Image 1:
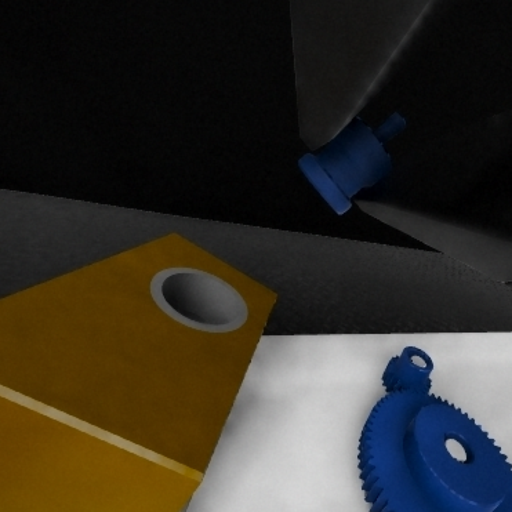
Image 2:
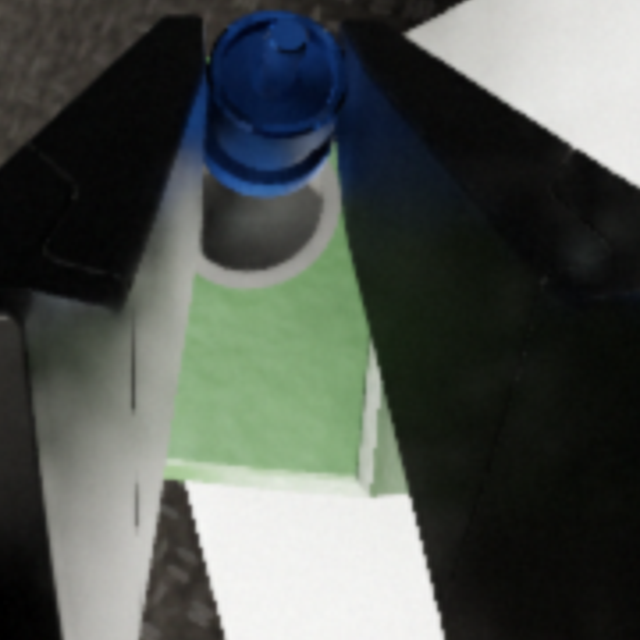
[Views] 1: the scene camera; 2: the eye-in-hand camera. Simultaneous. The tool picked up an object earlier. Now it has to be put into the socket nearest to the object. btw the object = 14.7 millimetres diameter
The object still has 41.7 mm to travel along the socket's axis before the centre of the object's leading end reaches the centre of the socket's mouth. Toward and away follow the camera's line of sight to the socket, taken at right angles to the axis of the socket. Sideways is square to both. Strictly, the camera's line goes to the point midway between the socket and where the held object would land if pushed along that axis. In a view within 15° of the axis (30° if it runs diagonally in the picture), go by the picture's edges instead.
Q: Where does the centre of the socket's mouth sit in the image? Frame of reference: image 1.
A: (203, 297)

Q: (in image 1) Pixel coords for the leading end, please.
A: (319, 189)

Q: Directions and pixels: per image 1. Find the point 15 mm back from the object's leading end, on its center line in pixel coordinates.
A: (373, 143)

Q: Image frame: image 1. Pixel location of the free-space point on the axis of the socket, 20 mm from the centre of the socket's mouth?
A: (241, 237)

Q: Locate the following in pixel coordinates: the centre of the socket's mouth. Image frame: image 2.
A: (251, 204)

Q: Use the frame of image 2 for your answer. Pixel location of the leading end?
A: (263, 133)

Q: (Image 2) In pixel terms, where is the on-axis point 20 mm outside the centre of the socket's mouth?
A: (224, 148)

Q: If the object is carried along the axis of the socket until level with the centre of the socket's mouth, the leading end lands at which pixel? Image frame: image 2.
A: (312, 255)

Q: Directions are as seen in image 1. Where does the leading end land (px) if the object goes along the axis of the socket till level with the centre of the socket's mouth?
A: (225, 329)

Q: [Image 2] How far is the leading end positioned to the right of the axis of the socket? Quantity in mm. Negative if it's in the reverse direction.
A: 4.8

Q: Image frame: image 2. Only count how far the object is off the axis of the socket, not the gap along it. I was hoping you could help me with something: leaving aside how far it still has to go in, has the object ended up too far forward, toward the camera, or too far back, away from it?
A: forward

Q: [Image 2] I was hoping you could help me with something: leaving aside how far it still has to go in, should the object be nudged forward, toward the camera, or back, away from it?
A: back

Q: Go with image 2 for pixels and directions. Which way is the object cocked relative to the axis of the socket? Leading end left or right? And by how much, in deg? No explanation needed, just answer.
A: 13.5° left

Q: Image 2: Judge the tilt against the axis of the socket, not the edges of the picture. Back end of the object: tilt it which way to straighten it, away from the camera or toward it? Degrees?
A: Away from the camera, 7.7°

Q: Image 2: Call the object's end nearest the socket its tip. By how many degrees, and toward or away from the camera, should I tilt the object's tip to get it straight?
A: 7.7 degrees, toward the camera.

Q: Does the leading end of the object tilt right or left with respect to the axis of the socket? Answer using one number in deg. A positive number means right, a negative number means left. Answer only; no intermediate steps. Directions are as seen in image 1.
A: -15.4
